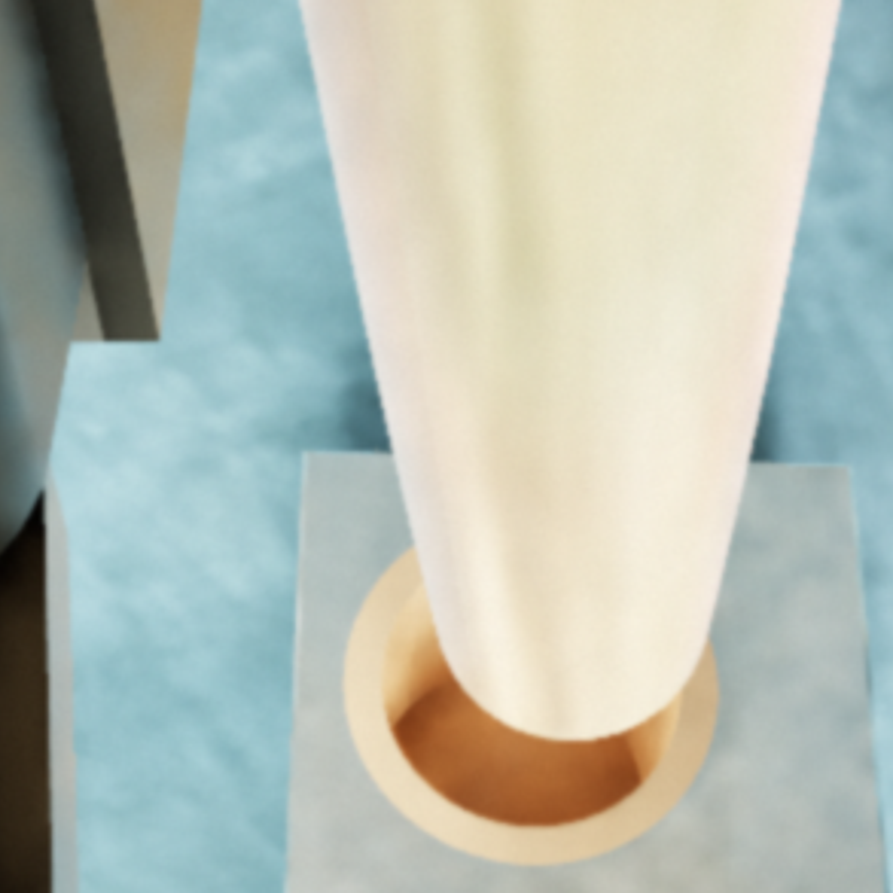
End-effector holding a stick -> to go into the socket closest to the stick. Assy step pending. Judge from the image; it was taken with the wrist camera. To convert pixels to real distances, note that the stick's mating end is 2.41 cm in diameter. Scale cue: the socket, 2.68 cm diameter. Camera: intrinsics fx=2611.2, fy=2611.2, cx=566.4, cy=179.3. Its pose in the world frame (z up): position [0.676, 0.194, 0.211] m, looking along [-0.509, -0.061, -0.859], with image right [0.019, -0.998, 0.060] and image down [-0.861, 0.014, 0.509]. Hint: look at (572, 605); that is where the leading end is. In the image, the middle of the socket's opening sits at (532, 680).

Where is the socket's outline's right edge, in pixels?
(679, 714)
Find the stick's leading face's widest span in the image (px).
276 px
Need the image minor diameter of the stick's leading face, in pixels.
268 px
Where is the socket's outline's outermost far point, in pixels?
(561, 546)
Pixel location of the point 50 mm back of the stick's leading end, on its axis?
(571, 406)
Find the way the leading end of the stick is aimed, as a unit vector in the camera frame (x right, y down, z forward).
[0.00, 0.41, 0.91]
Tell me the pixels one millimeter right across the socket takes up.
11.2
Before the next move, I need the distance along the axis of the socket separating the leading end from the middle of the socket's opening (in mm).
15.5 mm
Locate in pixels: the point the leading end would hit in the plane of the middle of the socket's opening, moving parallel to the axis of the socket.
(556, 675)
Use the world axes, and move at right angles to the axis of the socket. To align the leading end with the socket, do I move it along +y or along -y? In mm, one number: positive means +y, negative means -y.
2.2
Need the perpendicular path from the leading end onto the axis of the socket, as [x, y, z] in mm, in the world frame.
[-0.1, 2.2, 0.4]
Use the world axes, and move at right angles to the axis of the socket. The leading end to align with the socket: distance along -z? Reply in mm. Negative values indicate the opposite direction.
-0.4
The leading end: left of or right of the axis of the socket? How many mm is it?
right, 2.0 mm
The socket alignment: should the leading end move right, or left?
left
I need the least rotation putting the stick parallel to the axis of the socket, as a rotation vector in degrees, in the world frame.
[3, 8, -5]
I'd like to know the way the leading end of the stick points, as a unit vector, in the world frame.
[-0.82, -0.05, -0.57]
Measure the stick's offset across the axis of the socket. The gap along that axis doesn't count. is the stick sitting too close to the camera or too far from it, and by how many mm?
too far from the camera, 1.0 mm
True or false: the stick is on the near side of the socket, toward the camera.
False
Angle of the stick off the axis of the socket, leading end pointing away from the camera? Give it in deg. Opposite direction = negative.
9.4
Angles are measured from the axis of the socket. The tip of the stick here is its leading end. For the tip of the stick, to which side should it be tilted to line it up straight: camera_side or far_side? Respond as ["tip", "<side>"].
["tip", "camera_side"]
